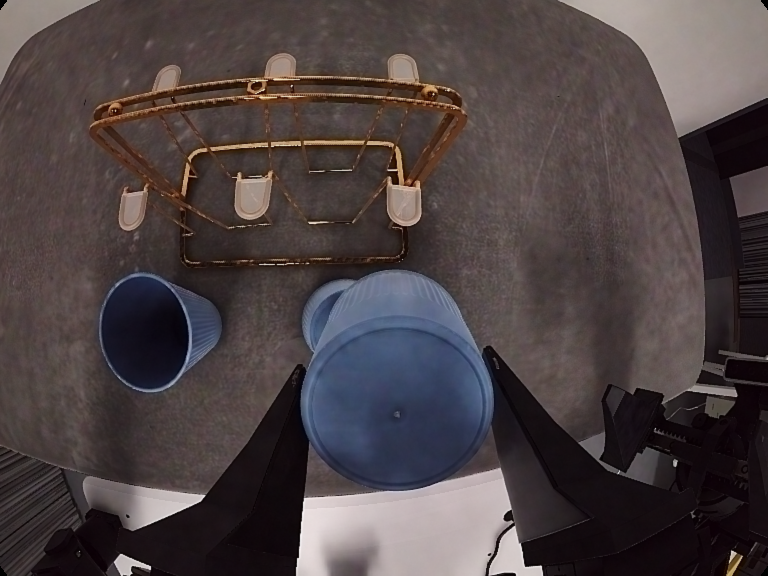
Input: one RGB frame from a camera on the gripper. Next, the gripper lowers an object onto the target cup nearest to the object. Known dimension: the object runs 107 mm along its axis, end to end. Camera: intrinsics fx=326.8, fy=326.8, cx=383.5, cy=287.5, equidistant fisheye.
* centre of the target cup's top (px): (353, 332)
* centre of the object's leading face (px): (395, 340)
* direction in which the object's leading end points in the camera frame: [0.03, -0.04, 1.00]
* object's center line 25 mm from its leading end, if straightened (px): (404, 345)
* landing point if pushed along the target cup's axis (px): (390, 337)
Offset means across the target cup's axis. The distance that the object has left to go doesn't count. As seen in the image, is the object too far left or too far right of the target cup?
Too far right
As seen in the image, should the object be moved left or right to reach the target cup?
Left
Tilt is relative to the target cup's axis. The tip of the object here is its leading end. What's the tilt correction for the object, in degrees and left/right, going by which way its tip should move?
11° left
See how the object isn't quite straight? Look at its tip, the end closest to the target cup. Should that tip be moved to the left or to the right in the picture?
Left
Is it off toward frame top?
No
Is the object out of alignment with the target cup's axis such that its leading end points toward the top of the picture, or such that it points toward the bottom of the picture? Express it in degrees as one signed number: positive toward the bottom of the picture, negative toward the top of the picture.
-5
